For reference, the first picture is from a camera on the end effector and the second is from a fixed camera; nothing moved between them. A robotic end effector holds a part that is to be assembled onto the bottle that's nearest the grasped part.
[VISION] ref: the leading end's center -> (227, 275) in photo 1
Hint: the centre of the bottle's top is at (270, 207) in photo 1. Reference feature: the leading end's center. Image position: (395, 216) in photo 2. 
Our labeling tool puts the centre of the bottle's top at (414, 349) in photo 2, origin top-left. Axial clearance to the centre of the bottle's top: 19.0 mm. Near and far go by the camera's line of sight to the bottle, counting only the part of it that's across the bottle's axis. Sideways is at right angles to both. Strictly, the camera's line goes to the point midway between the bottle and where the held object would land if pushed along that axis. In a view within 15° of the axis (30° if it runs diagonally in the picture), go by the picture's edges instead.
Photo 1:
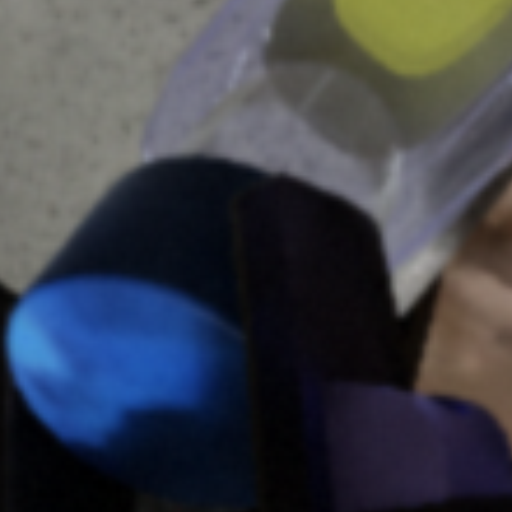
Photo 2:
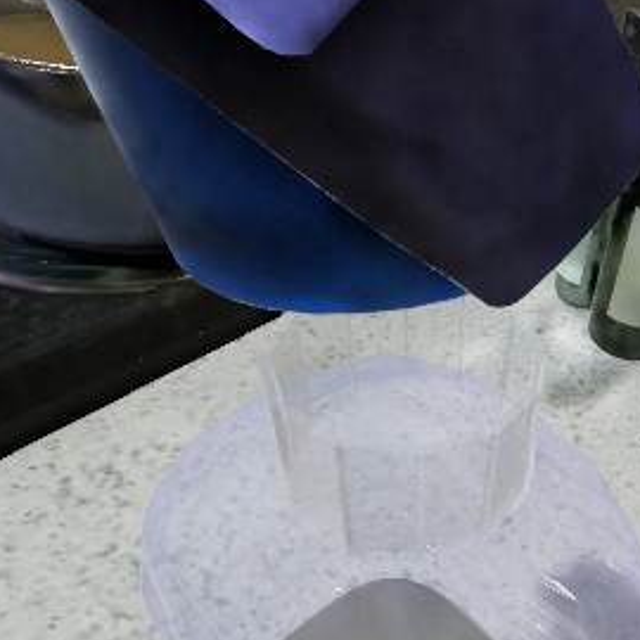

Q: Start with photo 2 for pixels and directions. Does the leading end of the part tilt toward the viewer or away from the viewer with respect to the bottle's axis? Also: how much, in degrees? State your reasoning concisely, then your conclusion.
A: If it were straight, the part would be seen about 62° from end-on
It's seen about 66° from end-on
Its back end leans 66 - 62 = 4° away from the viewer, so its leading end points toward the viewer
So: 4° toward
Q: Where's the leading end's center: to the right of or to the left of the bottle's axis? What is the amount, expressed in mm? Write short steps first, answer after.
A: Leading end at (395, 216), bottle at (414, 349)
Gap along the axis ≈ 19.0 mm
Pushed straight on, it lands at (397, 344)
Its miss has a component of 16.4 px to the left
Scale that way ≈ 7.92 px/mm
Offset = 16.4 / 7.92 = 2.1 mm
So: 2.1 mm left
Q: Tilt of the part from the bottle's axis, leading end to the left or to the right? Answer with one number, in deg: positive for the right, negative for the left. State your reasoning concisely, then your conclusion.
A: Leading end at (395, 216)
10 mm back along its center line: (375, 125)
If it were straight, that would be at (393, 128)
The difference has a component of 18.4 px to the left
At about 10.55 px/mm, that's 18.4 / 10.55 = 1.7 mm
Its back end leans asin(1.7 / 10) = 10° that way, so its leading end points to the right
So: 10
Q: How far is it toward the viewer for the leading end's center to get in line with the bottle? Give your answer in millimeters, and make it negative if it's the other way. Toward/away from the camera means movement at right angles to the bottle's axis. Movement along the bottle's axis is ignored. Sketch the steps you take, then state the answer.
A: Photo 2: leading end at (395, 216), bottle at (414, 349)
Photo 1: leading end at (227, 275), bottle at (270, 207)
Let g be the gap along the axis, d the offset away from photo 2's camera, and s the offset to the right in photo 2
s ≈ -2.1 mm
In photo 2 it looks 15.2 mm out along the axis: 0.76 g + 0.65 d + 0.01 s = 15.2
In photo 1 it looks 0.5 mm across the axis (right is positive): -0.73 d - 0.68 s = 0.5
Solving: g = 18.9 mm, d = 1.3 mm
So: 1.3
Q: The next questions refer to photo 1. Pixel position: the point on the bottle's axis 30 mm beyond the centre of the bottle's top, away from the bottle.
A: (205, 301)
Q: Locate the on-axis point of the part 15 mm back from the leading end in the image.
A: (188, 346)
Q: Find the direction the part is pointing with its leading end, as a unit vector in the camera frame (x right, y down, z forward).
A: [0.35, -0.49, 0.80]
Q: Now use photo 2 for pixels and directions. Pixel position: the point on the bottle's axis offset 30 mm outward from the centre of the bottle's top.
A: (415, 125)
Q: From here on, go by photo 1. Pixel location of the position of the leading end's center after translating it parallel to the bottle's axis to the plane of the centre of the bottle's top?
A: (266, 219)
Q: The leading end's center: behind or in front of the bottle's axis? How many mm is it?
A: 2.4 mm behind
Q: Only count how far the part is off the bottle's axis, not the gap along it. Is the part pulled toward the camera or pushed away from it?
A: pushed
